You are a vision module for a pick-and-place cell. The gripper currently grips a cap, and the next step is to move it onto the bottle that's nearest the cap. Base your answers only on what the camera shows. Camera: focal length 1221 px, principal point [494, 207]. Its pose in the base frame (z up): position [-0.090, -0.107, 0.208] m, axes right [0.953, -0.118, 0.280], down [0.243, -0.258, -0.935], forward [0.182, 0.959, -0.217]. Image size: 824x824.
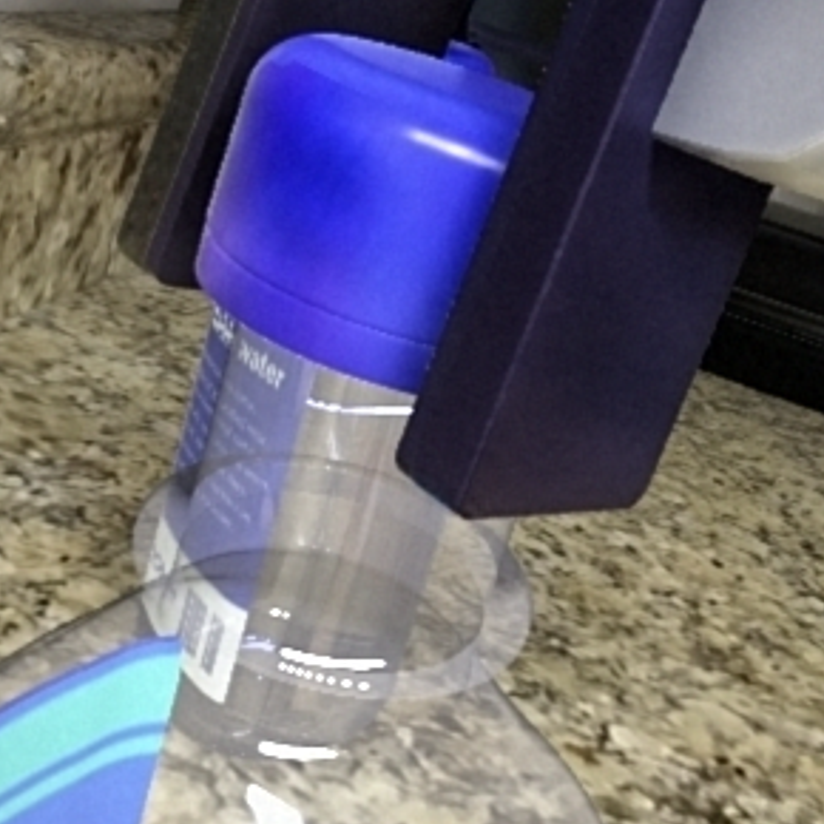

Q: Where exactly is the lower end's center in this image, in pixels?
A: [387, 318]
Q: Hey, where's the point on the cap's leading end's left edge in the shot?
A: [199, 258]
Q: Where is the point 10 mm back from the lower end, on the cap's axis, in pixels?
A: [426, 199]
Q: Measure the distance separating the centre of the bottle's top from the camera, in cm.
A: 10.3 cm
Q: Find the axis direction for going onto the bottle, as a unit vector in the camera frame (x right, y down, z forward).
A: [-0.28, 0.94, 0.22]
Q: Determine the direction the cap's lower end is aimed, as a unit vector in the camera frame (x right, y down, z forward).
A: [-0.31, 0.93, 0.20]
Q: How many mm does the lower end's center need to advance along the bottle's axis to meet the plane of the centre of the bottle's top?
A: 18.3 mm
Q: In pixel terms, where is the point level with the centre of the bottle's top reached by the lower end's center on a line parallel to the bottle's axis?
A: [329, 523]
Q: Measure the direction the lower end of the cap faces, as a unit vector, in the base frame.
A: [-0.04, -0.02, -1.00]
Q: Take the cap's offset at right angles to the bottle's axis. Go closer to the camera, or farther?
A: Closer.
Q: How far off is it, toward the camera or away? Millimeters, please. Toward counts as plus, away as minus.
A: -1.1 mm
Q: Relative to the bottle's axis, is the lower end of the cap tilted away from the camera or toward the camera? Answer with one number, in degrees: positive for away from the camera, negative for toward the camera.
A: -1
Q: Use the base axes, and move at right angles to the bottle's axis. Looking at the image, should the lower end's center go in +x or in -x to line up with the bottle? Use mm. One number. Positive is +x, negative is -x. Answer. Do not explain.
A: 1.4
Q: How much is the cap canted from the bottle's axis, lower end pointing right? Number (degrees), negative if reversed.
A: -2
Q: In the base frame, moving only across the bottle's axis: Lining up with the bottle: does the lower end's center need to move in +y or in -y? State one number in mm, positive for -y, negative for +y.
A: 1.3
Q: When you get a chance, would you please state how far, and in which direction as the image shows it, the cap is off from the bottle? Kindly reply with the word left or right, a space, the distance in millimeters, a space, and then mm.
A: left 1.5 mm
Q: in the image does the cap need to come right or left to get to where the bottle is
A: right
